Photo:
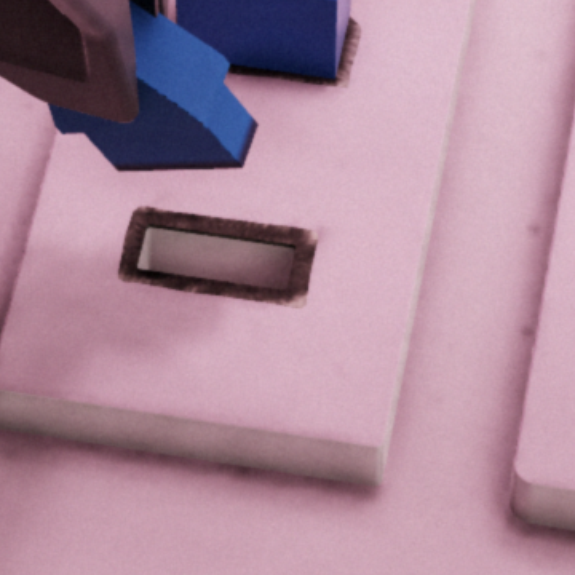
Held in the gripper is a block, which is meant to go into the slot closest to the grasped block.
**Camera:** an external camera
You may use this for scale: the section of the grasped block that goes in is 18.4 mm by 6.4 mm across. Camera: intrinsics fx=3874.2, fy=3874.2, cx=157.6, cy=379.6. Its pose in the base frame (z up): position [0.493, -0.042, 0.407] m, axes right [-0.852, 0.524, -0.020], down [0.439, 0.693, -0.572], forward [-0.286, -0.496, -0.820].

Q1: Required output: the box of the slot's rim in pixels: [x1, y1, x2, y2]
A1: [135, 222, 297, 291]
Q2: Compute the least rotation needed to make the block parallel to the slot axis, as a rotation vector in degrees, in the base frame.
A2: [-16, -23, 0]
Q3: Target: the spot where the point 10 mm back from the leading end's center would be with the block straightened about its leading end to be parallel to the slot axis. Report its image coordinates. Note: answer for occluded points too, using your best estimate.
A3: (186, 95)
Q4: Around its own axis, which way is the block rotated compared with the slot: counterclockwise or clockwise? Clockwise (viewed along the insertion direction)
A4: Clockwise
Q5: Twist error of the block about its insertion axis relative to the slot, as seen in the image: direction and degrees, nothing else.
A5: clockwise 9°
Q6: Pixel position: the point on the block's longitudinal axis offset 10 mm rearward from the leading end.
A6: (146, 101)
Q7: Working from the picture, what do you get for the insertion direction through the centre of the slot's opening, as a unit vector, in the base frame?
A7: [0.00, 0.00, -1.00]
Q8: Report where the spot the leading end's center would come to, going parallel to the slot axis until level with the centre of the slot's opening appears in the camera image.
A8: (190, 262)
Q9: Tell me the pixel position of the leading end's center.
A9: (187, 147)
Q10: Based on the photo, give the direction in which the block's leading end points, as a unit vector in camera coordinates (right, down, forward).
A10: [0.49, 0.52, 0.70]
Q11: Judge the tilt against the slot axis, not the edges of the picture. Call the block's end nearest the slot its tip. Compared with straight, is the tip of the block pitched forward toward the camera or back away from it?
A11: The tip is pitched forward toward the camera.
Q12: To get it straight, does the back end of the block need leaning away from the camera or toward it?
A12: Toward the camera
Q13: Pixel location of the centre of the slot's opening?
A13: (216, 256)
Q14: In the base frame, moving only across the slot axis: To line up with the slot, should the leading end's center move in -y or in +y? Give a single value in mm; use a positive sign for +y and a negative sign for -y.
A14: 1.1
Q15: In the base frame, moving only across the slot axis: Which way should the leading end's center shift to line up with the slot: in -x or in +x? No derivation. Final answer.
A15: -x
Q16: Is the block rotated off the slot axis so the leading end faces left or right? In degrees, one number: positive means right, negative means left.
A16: 28
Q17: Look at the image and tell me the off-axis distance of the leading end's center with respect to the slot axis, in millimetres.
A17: 3.4
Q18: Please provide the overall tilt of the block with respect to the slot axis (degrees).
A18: 28
